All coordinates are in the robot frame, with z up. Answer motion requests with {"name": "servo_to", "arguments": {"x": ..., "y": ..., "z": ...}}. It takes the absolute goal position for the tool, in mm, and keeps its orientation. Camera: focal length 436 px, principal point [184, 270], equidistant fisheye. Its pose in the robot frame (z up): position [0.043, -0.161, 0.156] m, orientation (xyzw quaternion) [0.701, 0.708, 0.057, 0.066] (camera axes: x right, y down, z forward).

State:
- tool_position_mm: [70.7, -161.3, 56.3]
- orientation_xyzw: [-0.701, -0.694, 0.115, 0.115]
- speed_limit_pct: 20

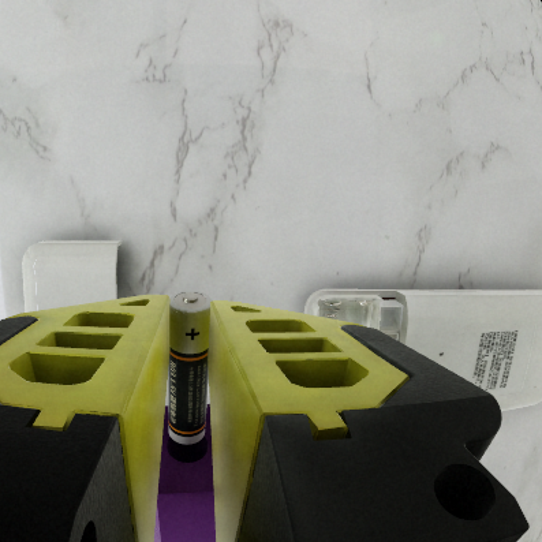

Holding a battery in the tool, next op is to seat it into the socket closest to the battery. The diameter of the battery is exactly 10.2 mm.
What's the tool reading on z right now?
56.3

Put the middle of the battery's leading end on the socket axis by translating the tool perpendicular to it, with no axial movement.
{"name": "servo_to", "arguments": {"x": 72.2, "y": -161.0, "z": 60.0}}

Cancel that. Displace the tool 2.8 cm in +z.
{"name": "servo_to", "arguments": {"x": 70.7, "y": -161.3, "z": 84.3}}

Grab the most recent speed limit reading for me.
20%
